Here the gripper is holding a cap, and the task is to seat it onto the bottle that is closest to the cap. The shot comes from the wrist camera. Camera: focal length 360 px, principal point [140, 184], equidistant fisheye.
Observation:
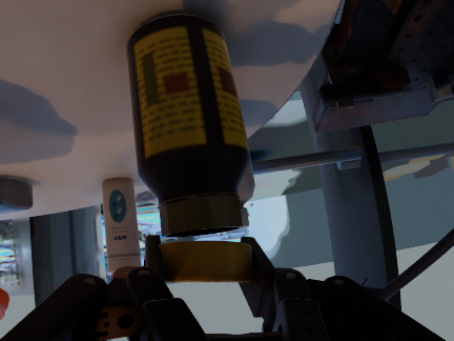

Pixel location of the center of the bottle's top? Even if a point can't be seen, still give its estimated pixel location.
[202, 232]

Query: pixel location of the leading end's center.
[204, 245]

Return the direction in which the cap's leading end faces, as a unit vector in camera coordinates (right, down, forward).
[0.04, -0.96, 0.27]

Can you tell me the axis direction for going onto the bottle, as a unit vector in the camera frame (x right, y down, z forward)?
[-0.09, -0.97, 0.23]

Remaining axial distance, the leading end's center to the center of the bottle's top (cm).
0.56 cm

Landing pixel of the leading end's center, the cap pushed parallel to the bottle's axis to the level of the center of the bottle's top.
[202, 232]

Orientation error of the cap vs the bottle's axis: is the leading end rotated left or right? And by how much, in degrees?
7° right

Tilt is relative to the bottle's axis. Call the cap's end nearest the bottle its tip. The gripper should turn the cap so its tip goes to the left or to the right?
So the tip goes to the left.

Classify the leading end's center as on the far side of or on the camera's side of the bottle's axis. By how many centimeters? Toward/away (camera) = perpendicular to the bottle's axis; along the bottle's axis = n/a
Hard to tell from this view: probably between 0.50 cm to the camera's side and 2.00 cm to the far side. A closer look or another angle would help.

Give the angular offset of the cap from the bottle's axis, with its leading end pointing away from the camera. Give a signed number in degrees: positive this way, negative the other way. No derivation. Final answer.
4

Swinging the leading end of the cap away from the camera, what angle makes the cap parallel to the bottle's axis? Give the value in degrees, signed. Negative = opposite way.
-4
